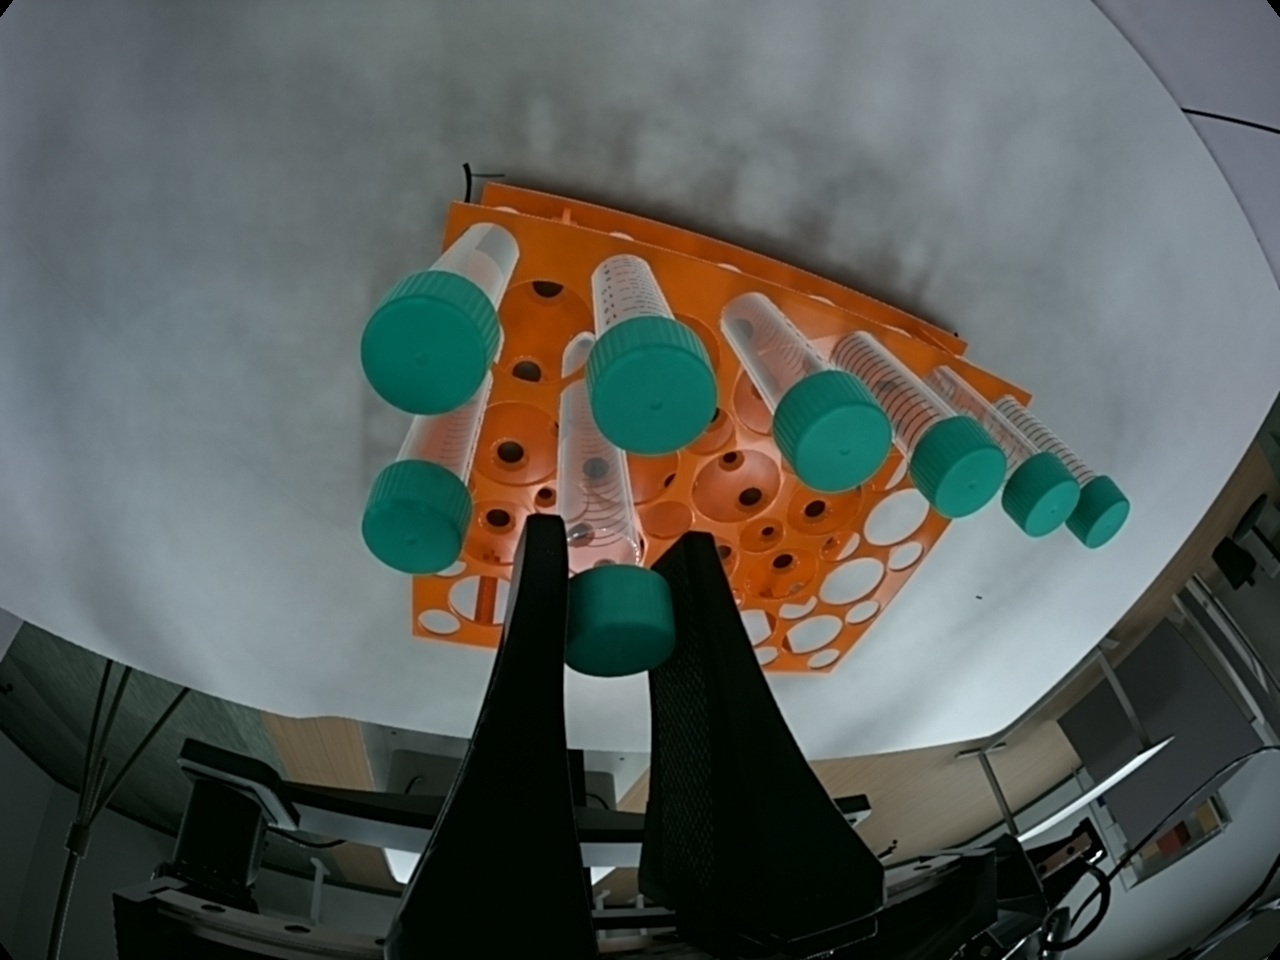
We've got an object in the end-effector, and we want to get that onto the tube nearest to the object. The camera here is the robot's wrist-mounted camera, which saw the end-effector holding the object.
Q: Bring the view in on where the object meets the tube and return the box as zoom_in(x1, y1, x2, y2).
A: zoom_in(480, 490, 710, 720)
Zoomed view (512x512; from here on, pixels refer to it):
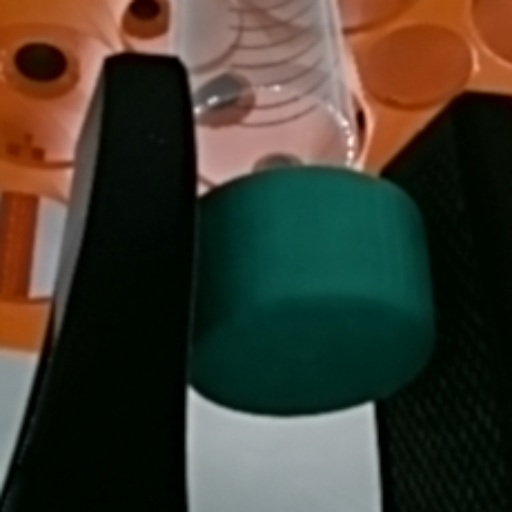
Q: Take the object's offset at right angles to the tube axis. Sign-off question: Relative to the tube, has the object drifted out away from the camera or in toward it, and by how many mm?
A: Out away from the camera, 1.5 mm
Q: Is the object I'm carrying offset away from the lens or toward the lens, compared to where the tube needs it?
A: It's offset away from the lens.
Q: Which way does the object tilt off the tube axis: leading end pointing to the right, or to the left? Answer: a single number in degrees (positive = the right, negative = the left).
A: -1.7
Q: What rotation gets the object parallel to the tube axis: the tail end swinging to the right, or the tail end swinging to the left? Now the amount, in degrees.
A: 1.7 degrees left
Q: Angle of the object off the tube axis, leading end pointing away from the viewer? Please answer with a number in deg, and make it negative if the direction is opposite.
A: -5.7
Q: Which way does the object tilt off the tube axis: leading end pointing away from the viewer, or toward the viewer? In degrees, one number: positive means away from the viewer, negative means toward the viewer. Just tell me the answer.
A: -5.7
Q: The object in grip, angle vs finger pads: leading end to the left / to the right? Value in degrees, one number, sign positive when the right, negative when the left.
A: -0.1
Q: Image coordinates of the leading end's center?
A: (293, 244)
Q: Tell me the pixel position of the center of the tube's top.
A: (263, 154)
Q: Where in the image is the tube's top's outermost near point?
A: (257, 82)
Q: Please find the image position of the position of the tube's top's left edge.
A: (167, 160)
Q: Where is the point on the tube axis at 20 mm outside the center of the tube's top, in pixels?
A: (276, 342)
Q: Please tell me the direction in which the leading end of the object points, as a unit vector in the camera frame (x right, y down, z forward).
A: [-0.13, -0.67, 0.73]
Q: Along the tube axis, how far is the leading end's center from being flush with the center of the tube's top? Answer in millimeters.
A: 9.1 mm
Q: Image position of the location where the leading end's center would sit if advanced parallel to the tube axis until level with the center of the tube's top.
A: (286, 164)
